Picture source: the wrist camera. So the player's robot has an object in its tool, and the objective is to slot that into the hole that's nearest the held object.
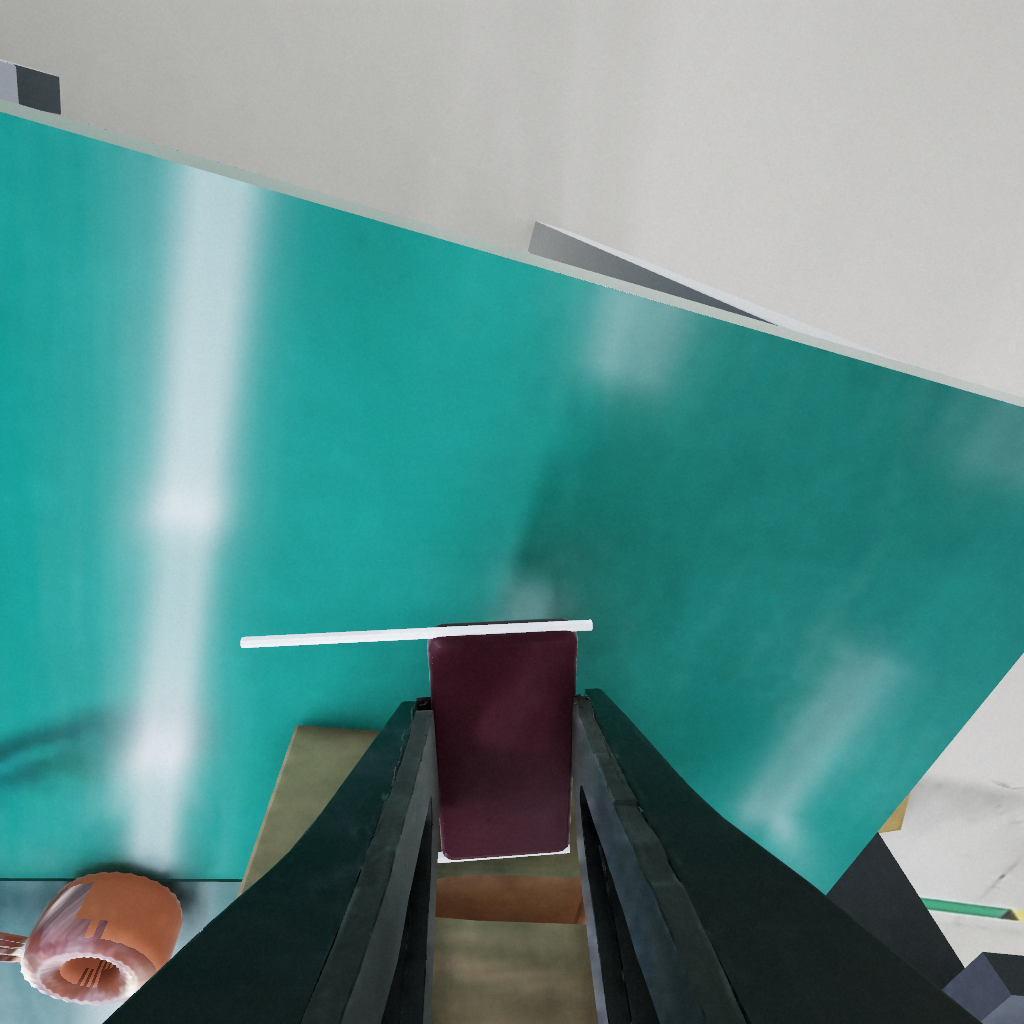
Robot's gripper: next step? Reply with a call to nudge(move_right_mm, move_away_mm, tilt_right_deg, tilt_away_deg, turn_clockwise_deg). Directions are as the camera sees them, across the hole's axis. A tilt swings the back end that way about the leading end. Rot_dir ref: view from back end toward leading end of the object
nudge(6.1, 2.0, 10, -8, 0)

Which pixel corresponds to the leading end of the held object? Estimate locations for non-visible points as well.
[437, 859]

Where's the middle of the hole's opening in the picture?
[467, 895]

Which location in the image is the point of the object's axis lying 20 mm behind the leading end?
[431, 761]

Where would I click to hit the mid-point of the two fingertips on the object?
[503, 726]

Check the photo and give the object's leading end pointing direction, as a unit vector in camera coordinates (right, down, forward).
[0.02, 0.95, 0.31]

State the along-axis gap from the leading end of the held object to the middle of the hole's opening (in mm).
11.7

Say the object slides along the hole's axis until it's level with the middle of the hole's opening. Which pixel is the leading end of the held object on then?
[431, 901]
